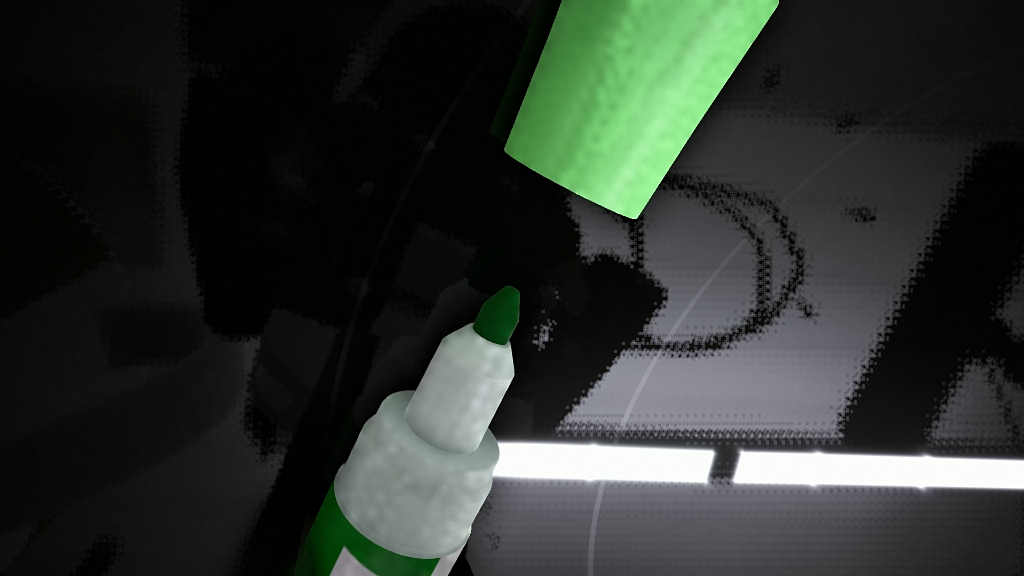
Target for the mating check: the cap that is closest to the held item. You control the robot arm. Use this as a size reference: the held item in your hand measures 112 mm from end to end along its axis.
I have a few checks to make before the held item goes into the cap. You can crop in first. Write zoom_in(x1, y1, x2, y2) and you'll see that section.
zoom_in(280, 46, 810, 576)
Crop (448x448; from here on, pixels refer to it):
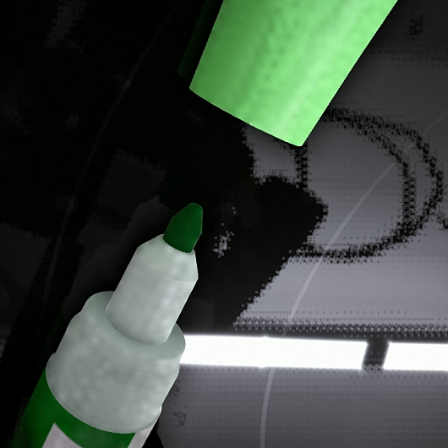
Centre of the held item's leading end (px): (197, 205)
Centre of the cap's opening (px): (245, 116)
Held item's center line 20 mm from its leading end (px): (134, 328)
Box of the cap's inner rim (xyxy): [194, 90, 296, 143]
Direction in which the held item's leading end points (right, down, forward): [0.44, -0.87, -0.24]
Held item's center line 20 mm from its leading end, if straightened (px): (134, 326)
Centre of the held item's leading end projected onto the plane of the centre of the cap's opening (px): (244, 114)
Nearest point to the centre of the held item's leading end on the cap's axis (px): (197, 209)
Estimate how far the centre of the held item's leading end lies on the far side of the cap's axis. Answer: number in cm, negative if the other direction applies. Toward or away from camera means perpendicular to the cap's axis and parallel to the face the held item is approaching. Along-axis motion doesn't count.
0.2
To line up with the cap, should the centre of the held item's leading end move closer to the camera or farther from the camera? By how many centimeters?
0.2 cm closer
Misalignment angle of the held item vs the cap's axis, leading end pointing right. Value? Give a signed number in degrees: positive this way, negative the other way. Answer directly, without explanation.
0
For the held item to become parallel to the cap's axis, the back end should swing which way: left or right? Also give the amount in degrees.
0°
